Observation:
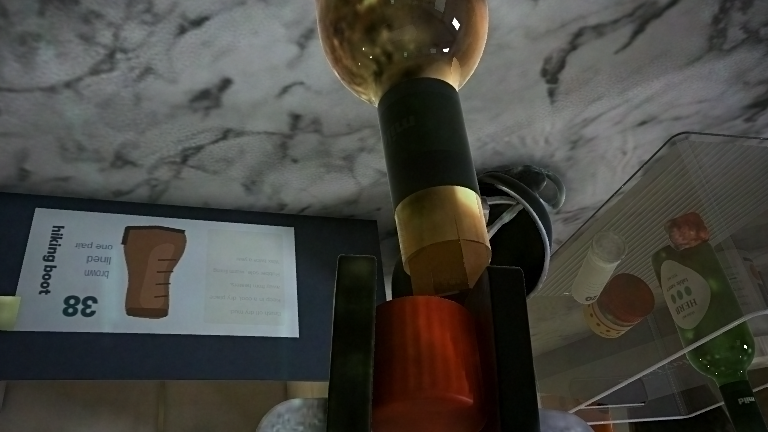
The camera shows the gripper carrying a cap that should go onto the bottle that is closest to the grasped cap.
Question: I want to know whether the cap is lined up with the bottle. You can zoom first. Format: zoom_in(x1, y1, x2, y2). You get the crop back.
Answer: zoom_in(270, 142, 560, 432)
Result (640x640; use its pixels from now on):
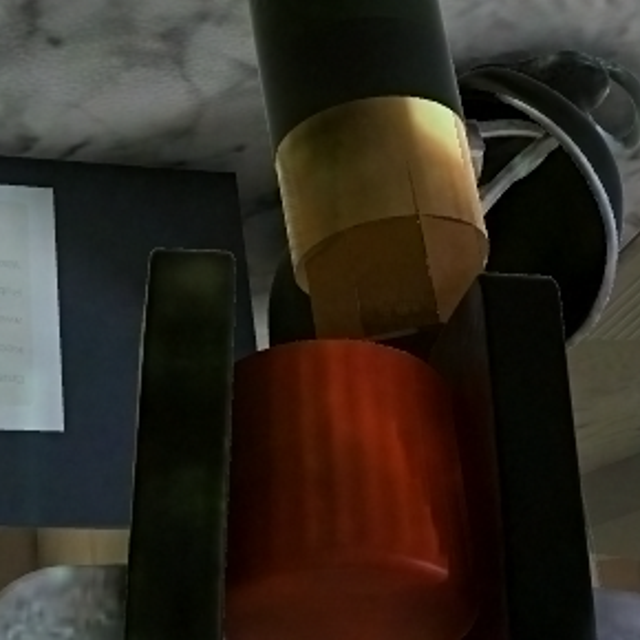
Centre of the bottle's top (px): [412, 362]
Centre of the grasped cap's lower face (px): [326, 406]
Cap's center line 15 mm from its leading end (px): [337, 559]
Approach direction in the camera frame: [-0.12, -0.86, 0.50]
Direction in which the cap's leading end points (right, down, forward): [-0.03, -0.76, 0.65]
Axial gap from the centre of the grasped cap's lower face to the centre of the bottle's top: 6.4 mm
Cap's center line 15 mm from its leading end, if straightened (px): [351, 569]
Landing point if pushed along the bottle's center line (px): [316, 341]
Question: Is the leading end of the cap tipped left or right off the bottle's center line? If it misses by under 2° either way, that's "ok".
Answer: Right
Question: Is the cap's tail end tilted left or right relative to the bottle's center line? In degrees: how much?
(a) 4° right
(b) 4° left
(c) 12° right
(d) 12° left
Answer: b
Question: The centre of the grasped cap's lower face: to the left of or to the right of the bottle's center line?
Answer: Left
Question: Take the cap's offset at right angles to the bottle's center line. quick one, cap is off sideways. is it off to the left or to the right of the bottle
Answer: to the left
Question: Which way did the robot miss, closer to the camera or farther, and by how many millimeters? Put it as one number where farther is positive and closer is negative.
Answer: -9.3 mm
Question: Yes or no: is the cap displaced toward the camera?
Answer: Yes
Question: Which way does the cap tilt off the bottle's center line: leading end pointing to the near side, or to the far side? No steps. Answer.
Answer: Far side
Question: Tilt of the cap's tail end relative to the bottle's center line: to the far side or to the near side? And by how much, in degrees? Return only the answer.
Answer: Near side, 11°
